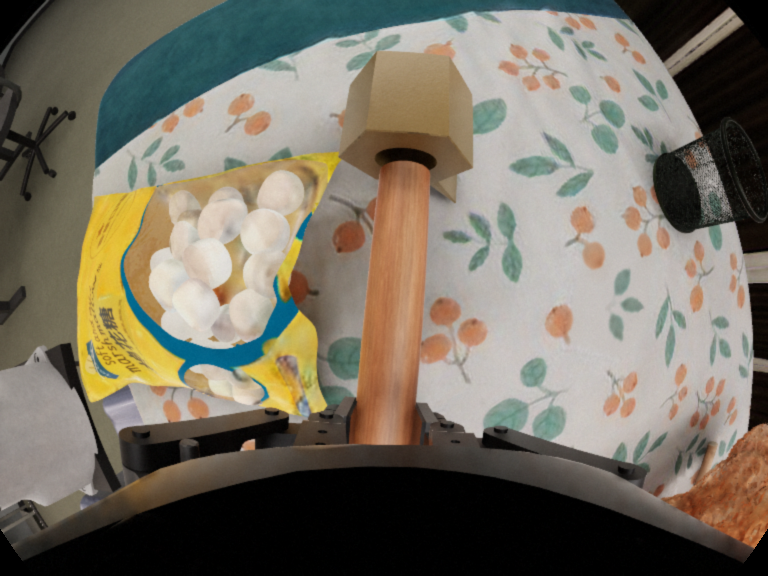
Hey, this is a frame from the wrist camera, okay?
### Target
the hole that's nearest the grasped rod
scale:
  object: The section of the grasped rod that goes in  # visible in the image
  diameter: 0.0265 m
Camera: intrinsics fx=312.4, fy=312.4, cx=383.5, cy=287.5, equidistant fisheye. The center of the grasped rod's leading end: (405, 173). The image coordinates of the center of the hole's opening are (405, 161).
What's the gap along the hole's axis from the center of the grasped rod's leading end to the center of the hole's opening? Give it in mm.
4 mm
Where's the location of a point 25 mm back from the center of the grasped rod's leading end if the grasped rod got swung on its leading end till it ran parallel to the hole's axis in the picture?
(401, 219)
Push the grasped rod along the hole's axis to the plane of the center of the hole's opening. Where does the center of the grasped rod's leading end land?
(405, 165)
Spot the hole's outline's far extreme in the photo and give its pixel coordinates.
(404, 172)
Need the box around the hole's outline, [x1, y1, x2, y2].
[374, 147, 436, 173]
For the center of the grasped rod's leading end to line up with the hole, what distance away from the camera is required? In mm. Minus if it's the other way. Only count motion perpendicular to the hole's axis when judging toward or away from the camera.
-5
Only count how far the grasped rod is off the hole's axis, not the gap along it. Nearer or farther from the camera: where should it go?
nearer
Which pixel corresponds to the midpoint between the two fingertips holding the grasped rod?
(384, 423)
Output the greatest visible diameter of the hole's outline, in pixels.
63
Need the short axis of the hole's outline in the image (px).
25
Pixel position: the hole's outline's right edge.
(436, 164)
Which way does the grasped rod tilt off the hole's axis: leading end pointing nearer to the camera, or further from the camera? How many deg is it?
7° further
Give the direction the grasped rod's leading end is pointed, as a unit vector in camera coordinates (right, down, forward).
[0.08, -0.99, 0.13]
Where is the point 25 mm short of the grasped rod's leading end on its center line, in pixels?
(402, 217)
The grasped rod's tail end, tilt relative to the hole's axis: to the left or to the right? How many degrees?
0°
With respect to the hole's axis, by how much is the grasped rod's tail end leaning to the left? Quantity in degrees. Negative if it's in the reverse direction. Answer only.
0
